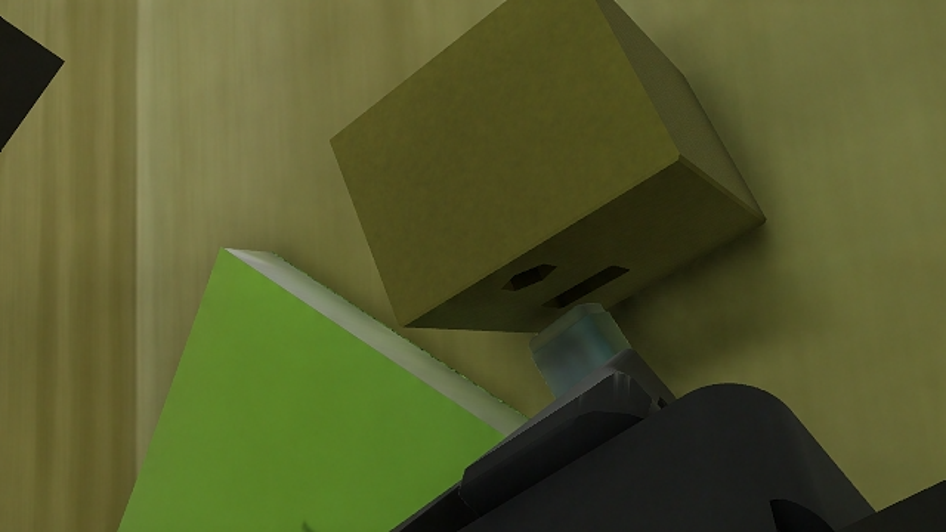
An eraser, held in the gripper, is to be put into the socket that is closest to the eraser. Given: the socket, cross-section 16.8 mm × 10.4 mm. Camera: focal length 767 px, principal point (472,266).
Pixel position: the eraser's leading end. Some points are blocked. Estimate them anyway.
(562,321)
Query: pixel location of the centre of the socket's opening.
(585,287)
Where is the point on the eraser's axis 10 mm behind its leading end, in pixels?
(588,364)
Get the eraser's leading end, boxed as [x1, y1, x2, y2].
[524, 300, 599, 343]
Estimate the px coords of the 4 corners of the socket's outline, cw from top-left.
(539,306), (612,264), (631,269), (561,308)
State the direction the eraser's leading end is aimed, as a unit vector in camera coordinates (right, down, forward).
[-0.48, -0.82, 0.32]
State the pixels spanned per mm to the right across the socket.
5.1
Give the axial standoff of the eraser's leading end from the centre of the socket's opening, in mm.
3
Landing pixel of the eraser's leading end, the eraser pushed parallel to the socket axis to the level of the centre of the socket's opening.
(555,306)
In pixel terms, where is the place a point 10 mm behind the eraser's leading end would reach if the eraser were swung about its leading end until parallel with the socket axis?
(582,367)
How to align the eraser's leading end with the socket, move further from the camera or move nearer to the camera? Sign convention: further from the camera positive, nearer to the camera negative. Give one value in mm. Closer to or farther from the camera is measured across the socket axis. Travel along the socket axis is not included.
-4
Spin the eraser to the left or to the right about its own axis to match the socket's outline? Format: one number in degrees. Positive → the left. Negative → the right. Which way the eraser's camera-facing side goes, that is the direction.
-6
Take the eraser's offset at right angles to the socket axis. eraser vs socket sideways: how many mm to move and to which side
7 mm, right
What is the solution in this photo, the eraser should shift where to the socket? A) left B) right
B
